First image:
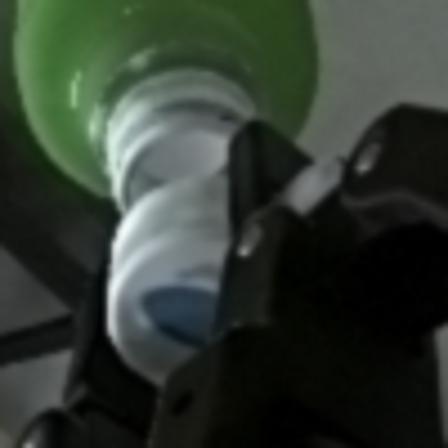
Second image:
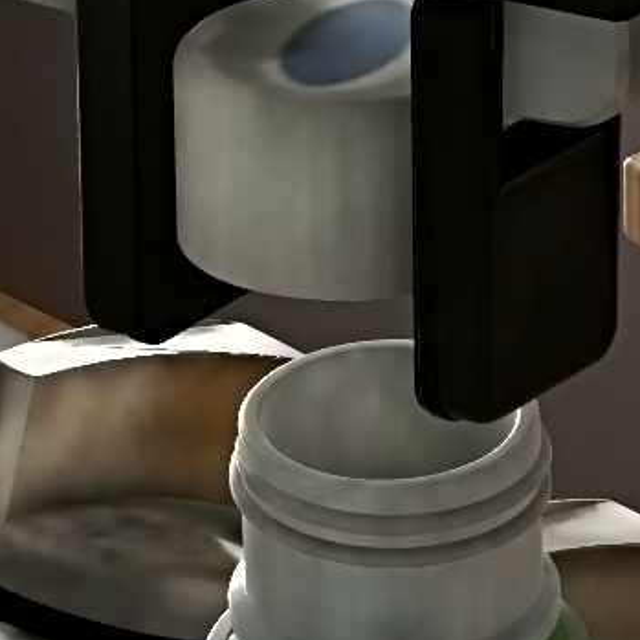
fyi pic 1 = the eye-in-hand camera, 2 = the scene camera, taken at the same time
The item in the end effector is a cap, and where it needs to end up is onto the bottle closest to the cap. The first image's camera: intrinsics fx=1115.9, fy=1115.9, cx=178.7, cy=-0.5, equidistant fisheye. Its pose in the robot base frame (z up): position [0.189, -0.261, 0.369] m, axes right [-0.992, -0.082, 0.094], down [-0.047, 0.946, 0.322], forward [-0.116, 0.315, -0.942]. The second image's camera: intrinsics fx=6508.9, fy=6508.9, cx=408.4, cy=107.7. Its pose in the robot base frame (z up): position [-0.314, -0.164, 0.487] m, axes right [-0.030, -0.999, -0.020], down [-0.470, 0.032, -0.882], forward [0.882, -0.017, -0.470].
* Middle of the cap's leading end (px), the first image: [208, 259]
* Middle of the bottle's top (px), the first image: [194, 191]
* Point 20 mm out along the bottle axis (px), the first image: [208, 253]
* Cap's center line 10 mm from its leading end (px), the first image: [209, 295]
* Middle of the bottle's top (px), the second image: [388, 410]
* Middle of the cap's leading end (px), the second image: [356, 230]
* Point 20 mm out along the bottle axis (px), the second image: [383, 205]
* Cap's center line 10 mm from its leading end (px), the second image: [352, 120]
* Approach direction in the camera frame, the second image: [0.02, 0.88, 0.47]
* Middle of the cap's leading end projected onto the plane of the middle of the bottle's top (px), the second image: [361, 414]
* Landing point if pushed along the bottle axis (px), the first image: [196, 204]
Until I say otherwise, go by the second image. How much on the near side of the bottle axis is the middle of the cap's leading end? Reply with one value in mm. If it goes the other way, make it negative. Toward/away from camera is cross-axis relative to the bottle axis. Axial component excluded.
0.5
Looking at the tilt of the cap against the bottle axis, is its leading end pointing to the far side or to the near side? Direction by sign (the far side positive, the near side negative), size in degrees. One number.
-7
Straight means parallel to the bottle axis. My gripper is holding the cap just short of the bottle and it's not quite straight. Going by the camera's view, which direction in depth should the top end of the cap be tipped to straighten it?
Toward the camera
